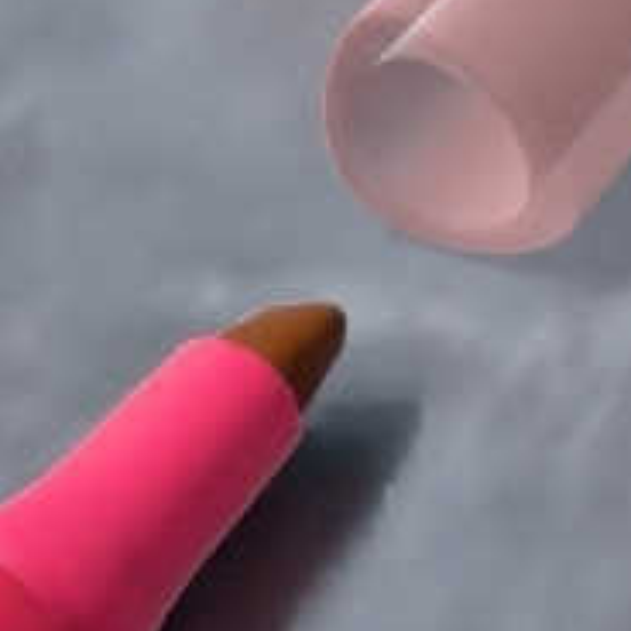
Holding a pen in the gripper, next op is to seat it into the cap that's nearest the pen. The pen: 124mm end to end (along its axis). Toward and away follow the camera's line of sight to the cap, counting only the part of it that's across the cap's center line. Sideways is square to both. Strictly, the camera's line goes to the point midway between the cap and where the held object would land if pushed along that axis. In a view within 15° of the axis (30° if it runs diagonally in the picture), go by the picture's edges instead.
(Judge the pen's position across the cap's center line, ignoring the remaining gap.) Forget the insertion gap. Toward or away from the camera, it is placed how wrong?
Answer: Too far away from the camera

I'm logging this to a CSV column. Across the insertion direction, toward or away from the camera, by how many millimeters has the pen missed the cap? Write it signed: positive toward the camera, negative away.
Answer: -1.6

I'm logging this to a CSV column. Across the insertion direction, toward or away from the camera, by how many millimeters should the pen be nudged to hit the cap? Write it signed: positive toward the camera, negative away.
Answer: 1.6

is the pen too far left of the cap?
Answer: no

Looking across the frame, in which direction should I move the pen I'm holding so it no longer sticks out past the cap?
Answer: To the left.

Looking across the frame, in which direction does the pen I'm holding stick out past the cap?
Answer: To the right.
